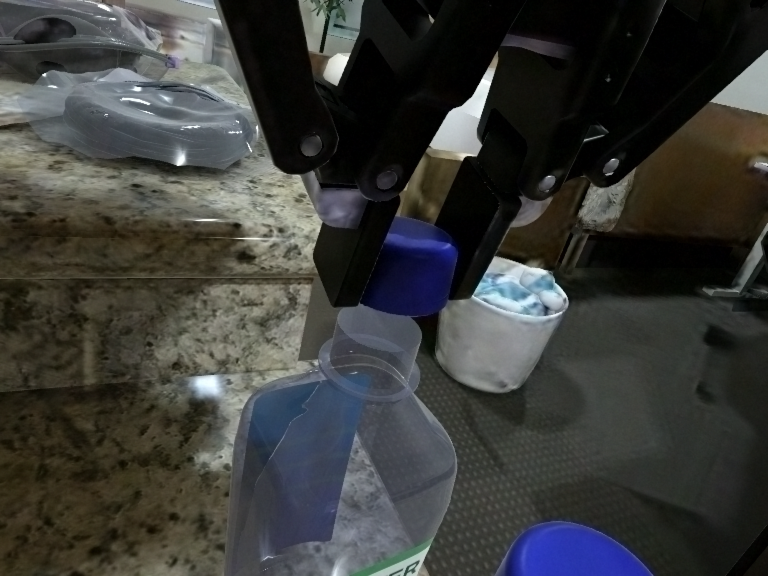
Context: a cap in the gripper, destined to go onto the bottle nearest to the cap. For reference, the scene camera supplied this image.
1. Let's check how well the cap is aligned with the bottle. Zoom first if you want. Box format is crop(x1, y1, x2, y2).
crop(270, 200, 460, 390)
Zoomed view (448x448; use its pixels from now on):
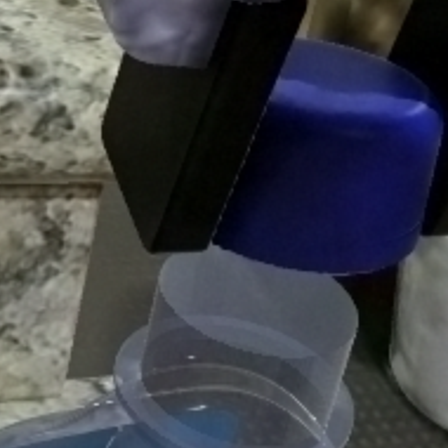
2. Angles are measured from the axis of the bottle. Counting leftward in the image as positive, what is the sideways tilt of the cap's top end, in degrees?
3°
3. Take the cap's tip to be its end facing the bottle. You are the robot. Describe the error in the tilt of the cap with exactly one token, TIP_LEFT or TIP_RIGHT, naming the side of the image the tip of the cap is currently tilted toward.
TIP_RIGHT
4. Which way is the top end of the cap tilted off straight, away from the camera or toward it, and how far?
Away from the camera, 2 degrees
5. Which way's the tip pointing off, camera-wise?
Toward the camera.
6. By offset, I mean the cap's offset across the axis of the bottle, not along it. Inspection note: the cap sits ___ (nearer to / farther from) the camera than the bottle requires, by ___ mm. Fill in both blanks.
Farther from, 1.5 mm
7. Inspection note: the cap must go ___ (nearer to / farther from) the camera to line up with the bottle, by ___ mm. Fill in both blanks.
Nearer to, 1.5 mm
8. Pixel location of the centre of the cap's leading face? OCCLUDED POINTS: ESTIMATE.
(294, 213)
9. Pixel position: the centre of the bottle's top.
(259, 295)
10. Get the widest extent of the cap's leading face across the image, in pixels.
253 px
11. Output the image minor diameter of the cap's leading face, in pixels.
110 px
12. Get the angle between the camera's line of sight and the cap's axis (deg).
64°
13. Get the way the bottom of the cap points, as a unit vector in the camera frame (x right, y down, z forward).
[-0.17, 0.88, 0.43]
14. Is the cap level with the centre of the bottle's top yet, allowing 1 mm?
No
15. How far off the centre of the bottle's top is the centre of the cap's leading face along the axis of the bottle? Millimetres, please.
11.8 mm
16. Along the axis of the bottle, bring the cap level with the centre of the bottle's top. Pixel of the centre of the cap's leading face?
(272, 292)
